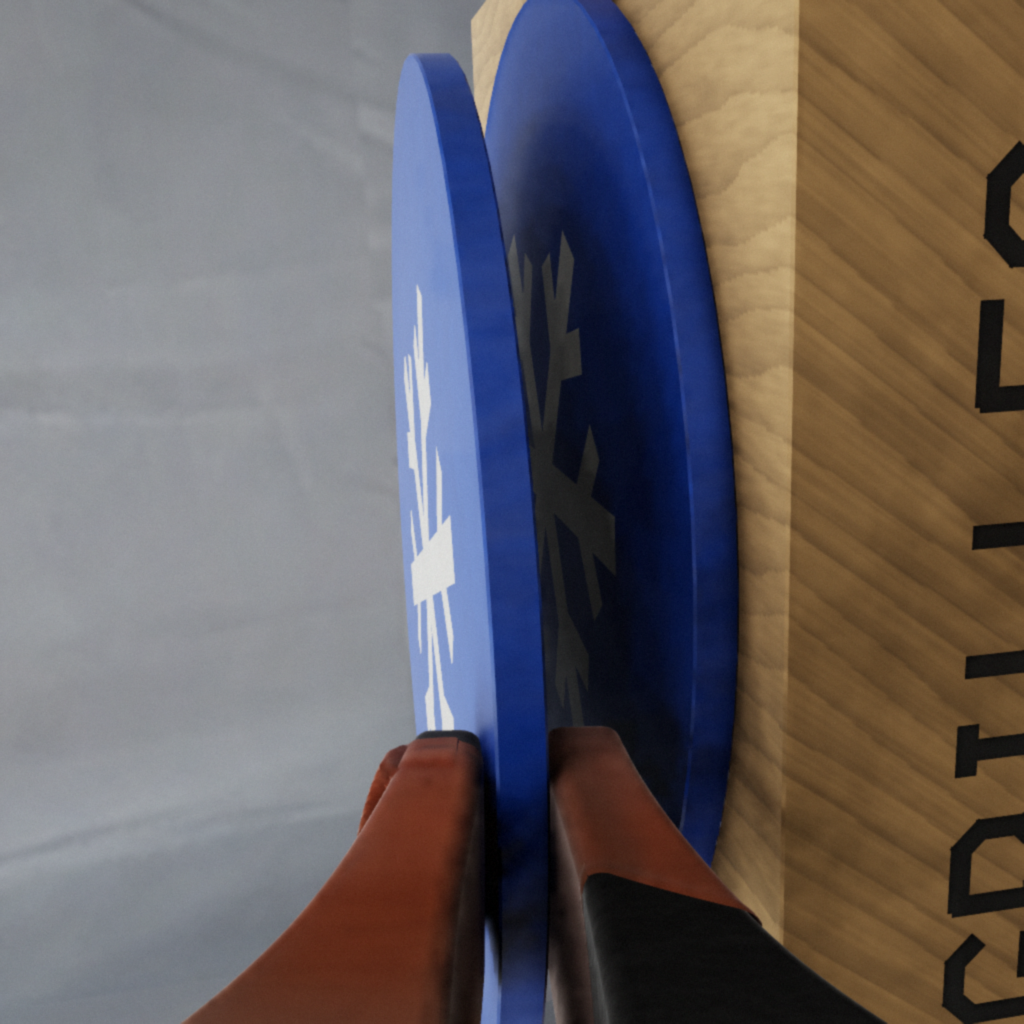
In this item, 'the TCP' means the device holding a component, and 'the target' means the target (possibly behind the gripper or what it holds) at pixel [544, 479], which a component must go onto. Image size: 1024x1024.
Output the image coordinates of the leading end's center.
(459, 569)

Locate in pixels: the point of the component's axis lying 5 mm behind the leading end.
(427, 571)

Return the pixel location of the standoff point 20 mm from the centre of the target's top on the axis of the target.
(424, 489)

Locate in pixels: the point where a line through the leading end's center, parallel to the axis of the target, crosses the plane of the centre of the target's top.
(562, 560)

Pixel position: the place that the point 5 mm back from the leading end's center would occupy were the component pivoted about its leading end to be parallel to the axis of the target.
(427, 572)

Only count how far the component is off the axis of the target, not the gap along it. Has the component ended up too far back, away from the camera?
No

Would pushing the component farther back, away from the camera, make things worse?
No

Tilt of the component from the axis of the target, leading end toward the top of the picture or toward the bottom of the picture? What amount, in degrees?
1° down

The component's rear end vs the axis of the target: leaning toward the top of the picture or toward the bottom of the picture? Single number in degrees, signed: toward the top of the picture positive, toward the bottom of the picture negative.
1

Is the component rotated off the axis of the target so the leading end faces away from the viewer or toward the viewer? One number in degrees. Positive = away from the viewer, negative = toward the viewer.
-1
